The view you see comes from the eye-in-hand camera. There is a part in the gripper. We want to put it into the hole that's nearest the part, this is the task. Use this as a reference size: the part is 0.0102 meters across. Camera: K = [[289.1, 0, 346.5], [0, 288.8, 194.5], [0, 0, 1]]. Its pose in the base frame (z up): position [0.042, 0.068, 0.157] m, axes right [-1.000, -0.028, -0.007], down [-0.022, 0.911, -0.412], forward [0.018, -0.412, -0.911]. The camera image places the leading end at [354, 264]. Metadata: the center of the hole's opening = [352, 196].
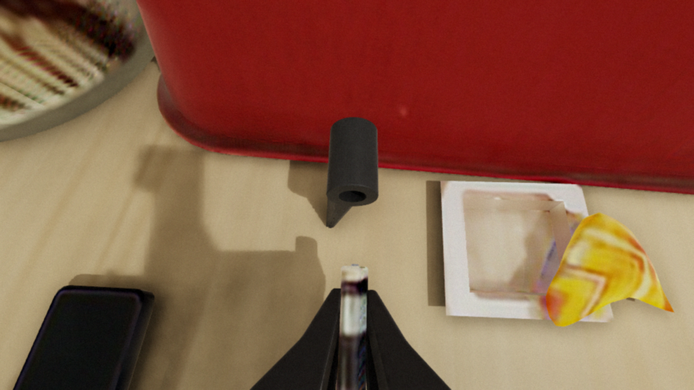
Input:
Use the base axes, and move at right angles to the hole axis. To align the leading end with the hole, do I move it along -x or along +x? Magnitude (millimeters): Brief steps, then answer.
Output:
Move right ≈ -1.5 mm, along [-1.00, 0.00, 0.01]
Move farther from the camera ≈ 0.3 mm, along [-0.01, 0.00, -1.00]
x: -1.5 × -1.0 + 0.3 × -0.01 = 1.5 mm
So: 1.5 mm +x
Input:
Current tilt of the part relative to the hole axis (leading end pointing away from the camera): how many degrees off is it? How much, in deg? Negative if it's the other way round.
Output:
-8
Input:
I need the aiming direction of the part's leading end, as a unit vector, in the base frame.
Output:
[-0.01, -0.99, 0.13]
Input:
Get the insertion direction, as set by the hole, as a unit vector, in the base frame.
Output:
[0.00, -1.00, 0.00]
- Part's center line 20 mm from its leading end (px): [353, 320]
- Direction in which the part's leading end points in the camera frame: [0.04, -0.96, 0.29]
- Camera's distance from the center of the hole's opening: 12.3 cm
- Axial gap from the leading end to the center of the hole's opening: 28.5 mm
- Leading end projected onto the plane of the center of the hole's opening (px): [355, 196]
